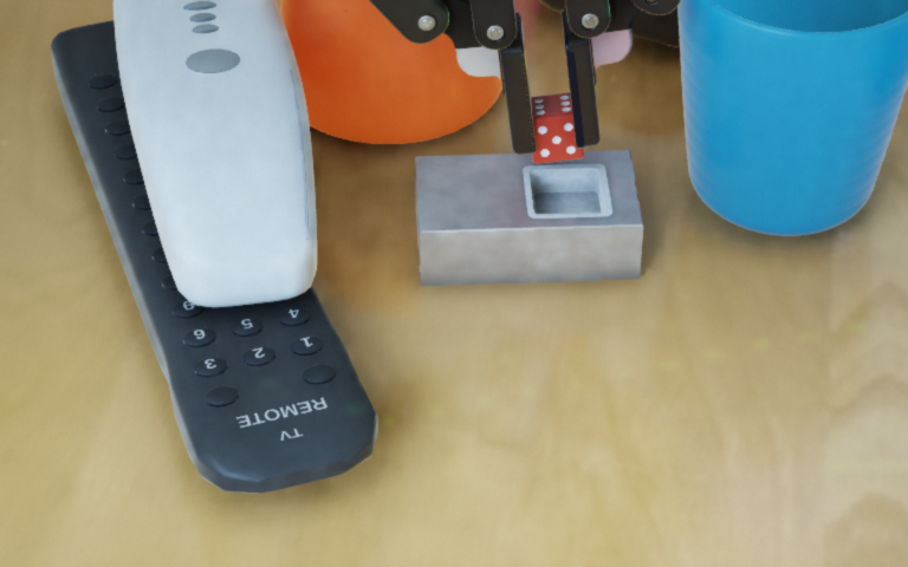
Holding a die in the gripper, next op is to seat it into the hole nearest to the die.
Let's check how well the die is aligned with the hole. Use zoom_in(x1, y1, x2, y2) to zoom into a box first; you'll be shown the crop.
zoom_in(460, 50, 660, 250)
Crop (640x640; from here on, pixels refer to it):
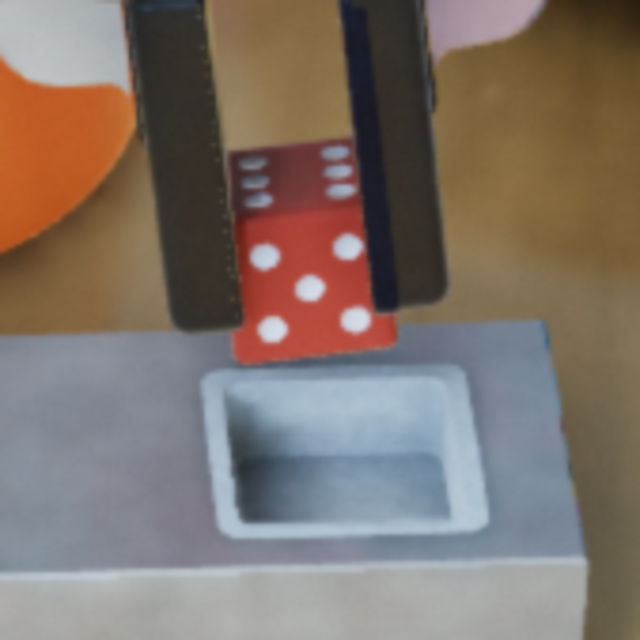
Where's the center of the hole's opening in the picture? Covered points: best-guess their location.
[343, 450]
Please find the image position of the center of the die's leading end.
[312, 321]
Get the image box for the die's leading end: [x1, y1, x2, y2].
[225, 273, 400, 370]
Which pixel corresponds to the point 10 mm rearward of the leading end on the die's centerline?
[302, 227]
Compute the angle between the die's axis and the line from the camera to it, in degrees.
61
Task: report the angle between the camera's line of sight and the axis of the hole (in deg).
51
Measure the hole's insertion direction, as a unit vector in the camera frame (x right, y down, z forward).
[0.00, 0.75, 0.66]
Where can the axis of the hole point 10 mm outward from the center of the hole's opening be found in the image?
[347, 366]
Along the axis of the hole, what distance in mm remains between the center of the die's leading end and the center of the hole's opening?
10.1 mm
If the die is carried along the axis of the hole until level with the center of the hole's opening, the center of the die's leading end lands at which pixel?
[308, 406]
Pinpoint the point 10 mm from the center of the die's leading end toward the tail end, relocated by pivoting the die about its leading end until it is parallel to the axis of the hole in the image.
[315, 236]
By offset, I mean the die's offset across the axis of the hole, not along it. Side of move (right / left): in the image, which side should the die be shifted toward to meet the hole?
Right
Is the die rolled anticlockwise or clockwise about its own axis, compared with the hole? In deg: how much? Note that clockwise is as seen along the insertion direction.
1° clockwise
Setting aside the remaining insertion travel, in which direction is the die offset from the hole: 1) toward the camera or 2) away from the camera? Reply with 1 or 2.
2
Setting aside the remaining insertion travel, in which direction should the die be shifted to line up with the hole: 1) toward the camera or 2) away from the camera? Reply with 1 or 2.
1
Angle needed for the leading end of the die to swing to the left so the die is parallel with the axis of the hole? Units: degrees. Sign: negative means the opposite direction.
+7
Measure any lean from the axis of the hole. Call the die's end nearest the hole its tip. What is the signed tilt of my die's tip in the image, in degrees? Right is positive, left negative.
7°
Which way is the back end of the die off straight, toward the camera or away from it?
Away from the camera, by 9°.
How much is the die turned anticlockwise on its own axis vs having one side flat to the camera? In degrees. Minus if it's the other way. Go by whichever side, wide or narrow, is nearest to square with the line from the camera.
+1
